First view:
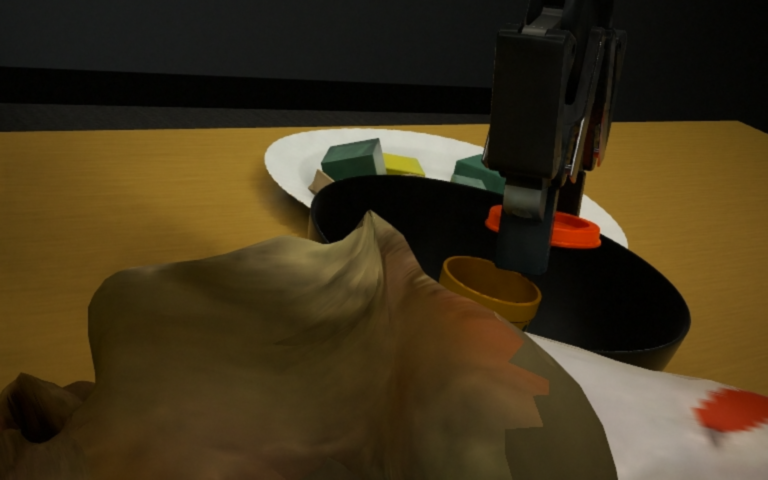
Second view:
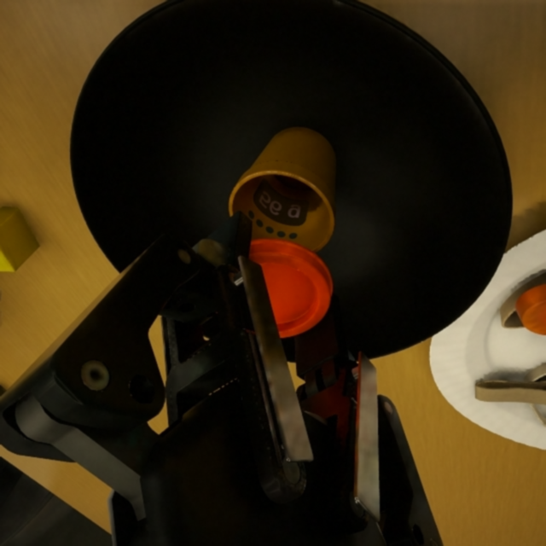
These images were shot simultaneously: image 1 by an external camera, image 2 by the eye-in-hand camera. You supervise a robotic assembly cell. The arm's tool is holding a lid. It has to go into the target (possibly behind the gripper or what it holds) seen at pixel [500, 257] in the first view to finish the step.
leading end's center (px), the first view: (542, 235)
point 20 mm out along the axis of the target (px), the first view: (513, 215)
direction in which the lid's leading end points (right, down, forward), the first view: [-0.17, 0.97, 0.18]
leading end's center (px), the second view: (270, 287)
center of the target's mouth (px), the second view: (274, 234)
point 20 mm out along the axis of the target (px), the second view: (264, 266)
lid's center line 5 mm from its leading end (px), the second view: (269, 295)
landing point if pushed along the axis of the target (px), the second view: (275, 268)
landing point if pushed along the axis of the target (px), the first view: (535, 259)
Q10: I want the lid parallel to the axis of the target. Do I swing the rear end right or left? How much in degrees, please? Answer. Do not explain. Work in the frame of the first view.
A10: right, 6°
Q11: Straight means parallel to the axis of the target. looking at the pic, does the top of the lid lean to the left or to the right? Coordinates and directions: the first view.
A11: left
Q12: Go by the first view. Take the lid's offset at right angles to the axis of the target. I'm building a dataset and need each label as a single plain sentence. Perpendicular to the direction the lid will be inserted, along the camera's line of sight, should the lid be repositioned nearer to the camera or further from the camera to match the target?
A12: It should be repositioned nearer to the camera.
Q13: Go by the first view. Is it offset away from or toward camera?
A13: Away
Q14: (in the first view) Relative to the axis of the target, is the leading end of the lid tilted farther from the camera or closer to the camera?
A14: closer
